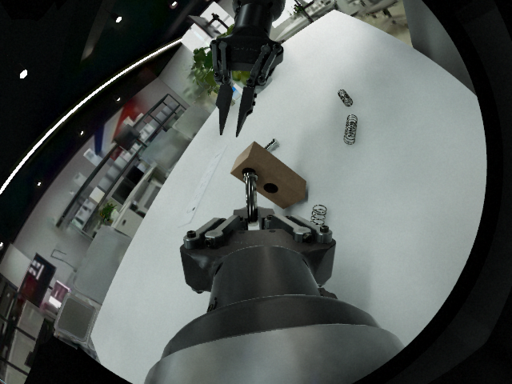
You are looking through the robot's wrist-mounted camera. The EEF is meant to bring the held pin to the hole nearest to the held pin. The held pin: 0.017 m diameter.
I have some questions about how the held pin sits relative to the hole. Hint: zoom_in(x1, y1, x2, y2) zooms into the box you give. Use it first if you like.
zoom_in(180, 140, 280, 240)
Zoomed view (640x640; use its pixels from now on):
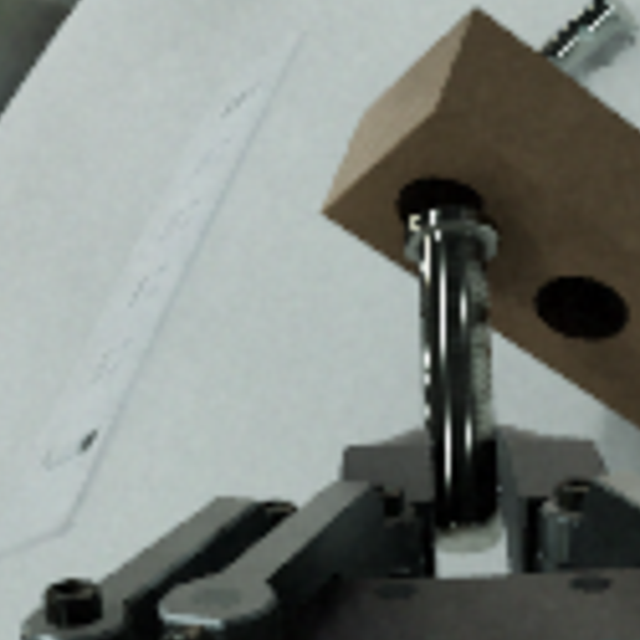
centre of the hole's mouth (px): (444, 213)
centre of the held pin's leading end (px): (450, 230)
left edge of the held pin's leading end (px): (403, 227)
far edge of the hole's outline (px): (434, 244)
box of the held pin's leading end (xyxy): [402, 204, 498, 255]
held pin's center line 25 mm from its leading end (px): (456, 357)
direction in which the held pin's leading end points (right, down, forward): [-0.05, -0.89, 0.46]
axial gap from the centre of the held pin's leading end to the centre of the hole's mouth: 4.3 mm
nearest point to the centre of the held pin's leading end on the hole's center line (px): (438, 230)
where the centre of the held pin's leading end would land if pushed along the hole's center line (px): (456, 213)
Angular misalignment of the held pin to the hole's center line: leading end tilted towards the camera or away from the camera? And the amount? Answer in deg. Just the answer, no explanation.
8° towards
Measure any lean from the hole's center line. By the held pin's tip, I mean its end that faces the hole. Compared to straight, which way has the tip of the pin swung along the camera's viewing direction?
Toward the camera
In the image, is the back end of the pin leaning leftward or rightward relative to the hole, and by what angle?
Rightward, 18°
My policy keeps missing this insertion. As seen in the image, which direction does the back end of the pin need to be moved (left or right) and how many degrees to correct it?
Left, 18 degrees
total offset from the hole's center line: 2.3 mm
